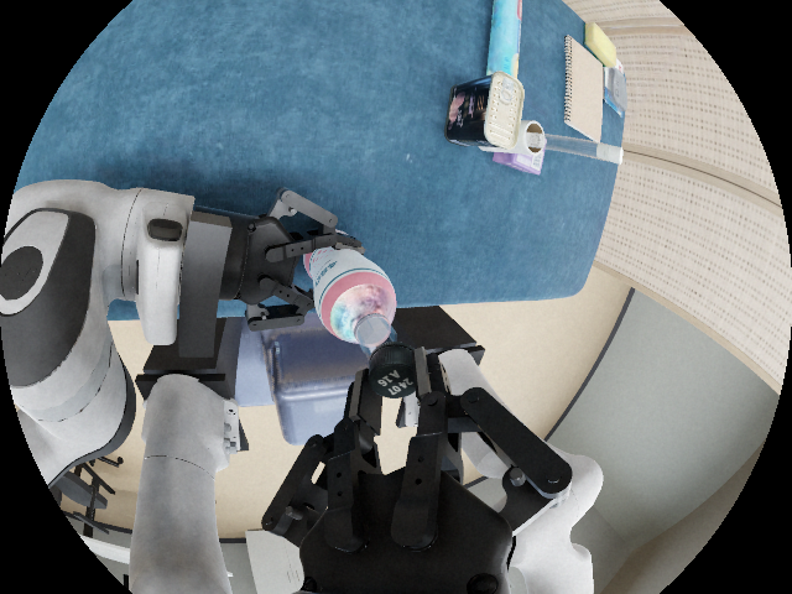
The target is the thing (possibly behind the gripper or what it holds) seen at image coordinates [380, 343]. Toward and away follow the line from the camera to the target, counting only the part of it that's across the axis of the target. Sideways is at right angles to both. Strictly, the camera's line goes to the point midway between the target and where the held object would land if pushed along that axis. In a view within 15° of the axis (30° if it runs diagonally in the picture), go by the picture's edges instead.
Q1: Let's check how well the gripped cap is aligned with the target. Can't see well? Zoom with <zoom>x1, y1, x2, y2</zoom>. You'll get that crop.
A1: <zoom>340, 260, 470, 390</zoom>
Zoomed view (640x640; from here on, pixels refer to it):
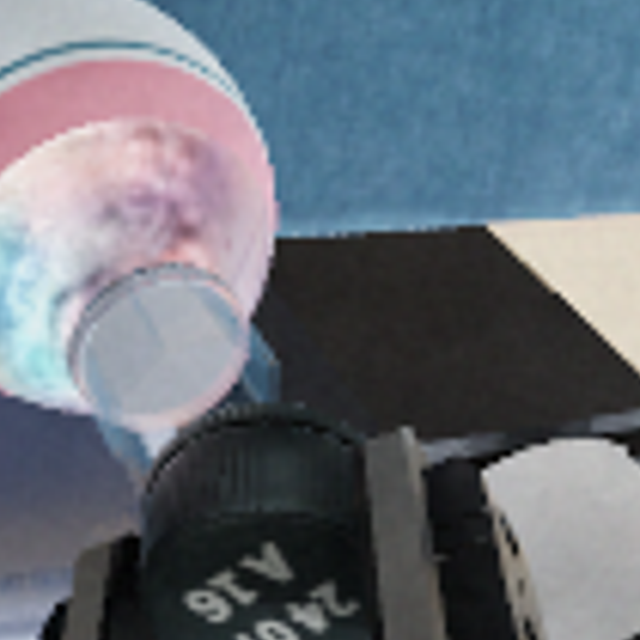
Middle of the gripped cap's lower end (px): (267, 499)
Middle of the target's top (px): (197, 411)
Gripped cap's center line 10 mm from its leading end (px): (267, 553)
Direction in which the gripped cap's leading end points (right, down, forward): [0.00, -0.47, 0.88]
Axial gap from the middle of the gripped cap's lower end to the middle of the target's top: 1.94 cm
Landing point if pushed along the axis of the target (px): (213, 410)

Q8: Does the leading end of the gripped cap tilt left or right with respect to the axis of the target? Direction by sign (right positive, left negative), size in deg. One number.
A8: 20

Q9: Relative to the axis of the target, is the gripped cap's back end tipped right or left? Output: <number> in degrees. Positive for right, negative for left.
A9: -20

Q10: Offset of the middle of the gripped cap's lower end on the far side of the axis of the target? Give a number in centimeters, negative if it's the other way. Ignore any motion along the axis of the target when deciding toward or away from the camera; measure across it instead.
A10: 0.13

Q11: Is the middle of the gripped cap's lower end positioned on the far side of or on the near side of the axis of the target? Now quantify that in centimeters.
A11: 0.13 cm to the far side

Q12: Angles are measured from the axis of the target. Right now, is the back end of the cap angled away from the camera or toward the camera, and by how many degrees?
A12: Toward the camera, 10 degrees

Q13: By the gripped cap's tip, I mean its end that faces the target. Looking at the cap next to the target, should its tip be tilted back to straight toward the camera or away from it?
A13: Its tip should be tilted back toward the camera.
